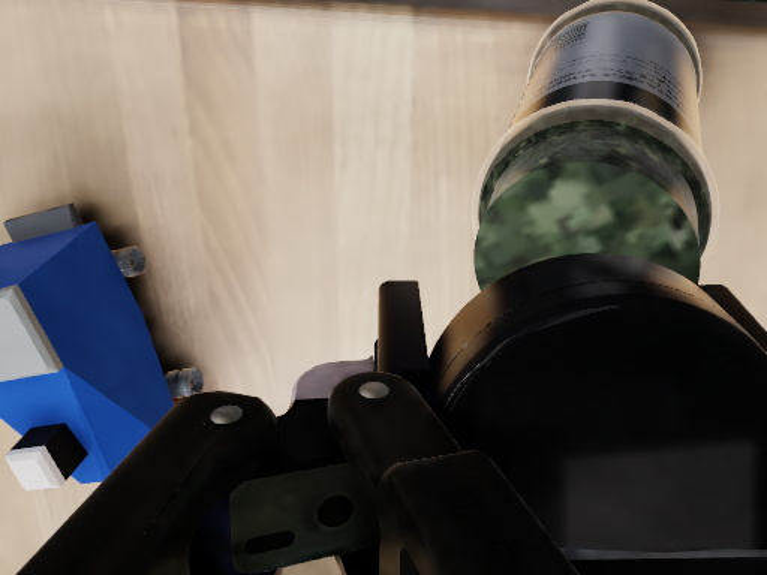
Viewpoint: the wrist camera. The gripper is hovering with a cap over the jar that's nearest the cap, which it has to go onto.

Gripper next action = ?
Tilt the cap's rear end 14° to the left and 13° further from the camera, pivoting on its leading end. Shift the cap 0.0033 m to the left and 0.0029 m nearer to the camera. Then guide it straight on.
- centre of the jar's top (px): (583, 266)
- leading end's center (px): (583, 412)
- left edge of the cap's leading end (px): (417, 401)
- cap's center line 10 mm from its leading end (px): (597, 443)
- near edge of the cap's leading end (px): (597, 251)
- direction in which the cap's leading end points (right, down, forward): [0.01, -0.30, 0.95]
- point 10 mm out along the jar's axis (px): (579, 292)
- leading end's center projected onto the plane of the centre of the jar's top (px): (599, 281)
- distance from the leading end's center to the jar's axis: 0.0044 m
